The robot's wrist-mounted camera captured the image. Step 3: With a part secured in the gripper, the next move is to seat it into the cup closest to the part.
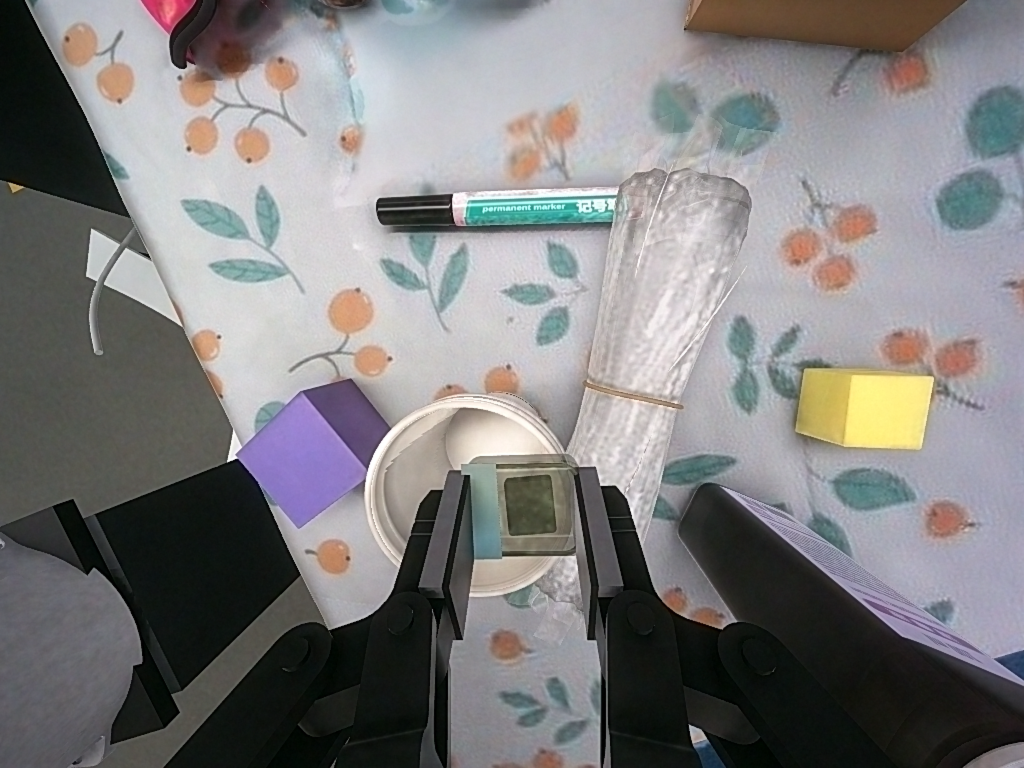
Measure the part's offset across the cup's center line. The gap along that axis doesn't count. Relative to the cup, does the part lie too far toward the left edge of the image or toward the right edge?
It lies too far toward the right edge.
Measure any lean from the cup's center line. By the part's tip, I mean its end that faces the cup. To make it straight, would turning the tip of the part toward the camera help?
Yes
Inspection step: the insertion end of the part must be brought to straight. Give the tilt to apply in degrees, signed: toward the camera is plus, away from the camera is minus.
5°
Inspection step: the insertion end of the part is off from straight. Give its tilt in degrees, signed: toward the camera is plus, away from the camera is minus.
-5°
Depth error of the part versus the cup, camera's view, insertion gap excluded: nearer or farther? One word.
nearer
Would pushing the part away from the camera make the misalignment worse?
No
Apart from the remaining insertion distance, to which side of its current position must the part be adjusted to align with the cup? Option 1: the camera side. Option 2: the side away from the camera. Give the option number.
2
